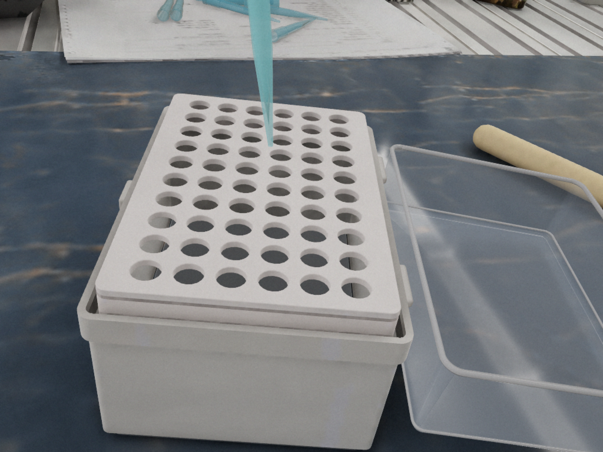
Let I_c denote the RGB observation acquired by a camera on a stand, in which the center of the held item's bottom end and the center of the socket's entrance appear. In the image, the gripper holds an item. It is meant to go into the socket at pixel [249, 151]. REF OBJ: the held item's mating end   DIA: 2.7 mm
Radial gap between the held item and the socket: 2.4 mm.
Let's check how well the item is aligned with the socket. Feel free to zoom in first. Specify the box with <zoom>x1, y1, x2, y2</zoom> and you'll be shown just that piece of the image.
<zoom>190, 50, 330, 190</zoom>
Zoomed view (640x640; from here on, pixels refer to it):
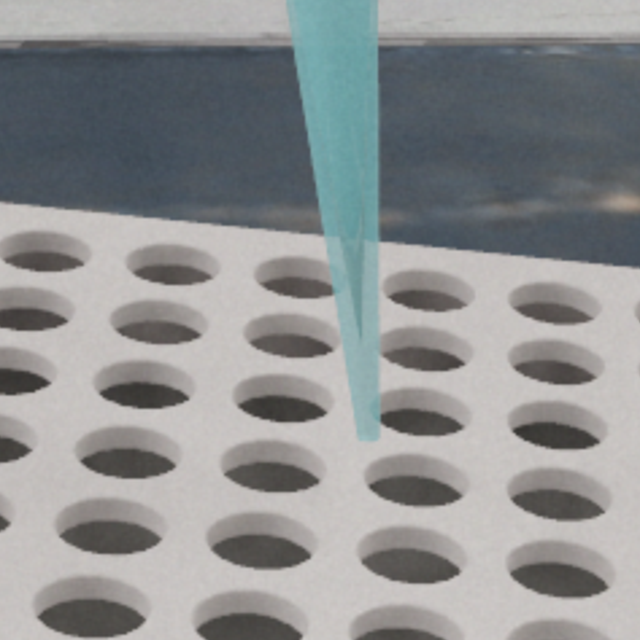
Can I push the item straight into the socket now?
Not yet. Swing the item's back end 9.2° right and 9.4° towards the camera, pivoting on its leading end. Shift the item 7 mm left and 2 mm away from the camera. Then slide it straight in.
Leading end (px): (368, 438)
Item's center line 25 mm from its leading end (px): (339, 90)
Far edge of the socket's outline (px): (276, 438)
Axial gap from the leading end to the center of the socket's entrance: 4 mm
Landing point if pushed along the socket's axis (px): (364, 488)
